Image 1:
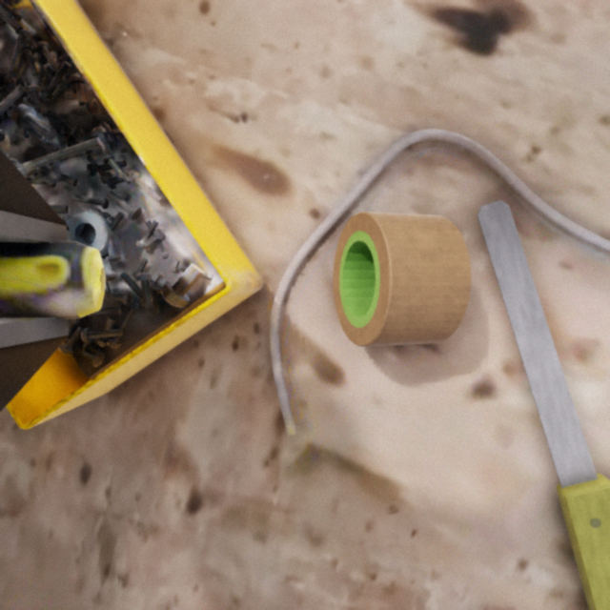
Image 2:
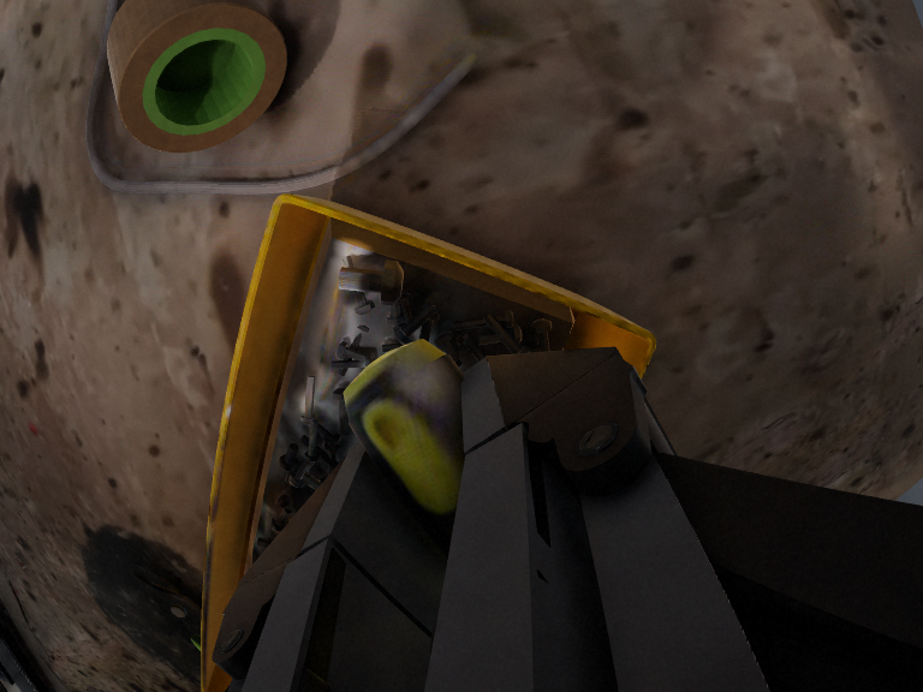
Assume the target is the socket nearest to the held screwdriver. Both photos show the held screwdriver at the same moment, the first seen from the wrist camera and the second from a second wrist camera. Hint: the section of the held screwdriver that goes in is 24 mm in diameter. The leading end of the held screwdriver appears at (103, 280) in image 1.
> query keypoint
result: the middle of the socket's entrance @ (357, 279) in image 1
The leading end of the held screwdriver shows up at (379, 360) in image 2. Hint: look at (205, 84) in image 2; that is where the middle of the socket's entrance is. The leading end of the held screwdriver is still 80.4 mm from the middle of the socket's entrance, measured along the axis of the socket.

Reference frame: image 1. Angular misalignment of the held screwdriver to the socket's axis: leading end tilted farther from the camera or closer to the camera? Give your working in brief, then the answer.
Leading end at (103, 280)
20 mm back along its center line: (32, 280)
If it were straight, that would be at (30, 280)
The difference has a component of 1.7 px farther from the camera
At about 0.7 px/mm, that's 1.7 / 0.7 = 2.4 mm
Its tail end leans asin(2.4 / 20) = 7° that way, so its leading end points closer to the camera
Final answer: Closer

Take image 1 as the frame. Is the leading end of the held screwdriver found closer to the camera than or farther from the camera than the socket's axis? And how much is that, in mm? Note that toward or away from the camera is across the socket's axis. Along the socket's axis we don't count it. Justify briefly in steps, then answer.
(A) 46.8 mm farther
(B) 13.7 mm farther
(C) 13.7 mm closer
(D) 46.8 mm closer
Image 1: leading end at (103, 280), socket at (357, 279)
Image 2: leading end at (379, 360), socket at (205, 84)
Let g be the gap along the axis, d the offset away from image 1's camera, and s the offset downward in image 1
s ≈ 0.1 mm
In image 1 it looks 78.7 mm out along the axis: 0.91 g + 0.42 d = 78.7
In image 2 it looks 58.5 mm out along the axis: 0.6 g + 0.76 d - 0.25 s = 58.5
Solving: g = 80.1 mm, d = 13.7 mm
Final answer: B
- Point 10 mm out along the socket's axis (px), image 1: (330, 279)
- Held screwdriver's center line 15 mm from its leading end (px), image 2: (423, 424)
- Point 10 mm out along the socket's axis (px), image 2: (215, 105)
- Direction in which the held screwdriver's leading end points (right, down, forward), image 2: [-0.57, -0.82, 0.06]
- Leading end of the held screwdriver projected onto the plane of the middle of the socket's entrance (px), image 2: (235, 110)
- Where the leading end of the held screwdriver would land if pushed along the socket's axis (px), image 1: (341, 280)
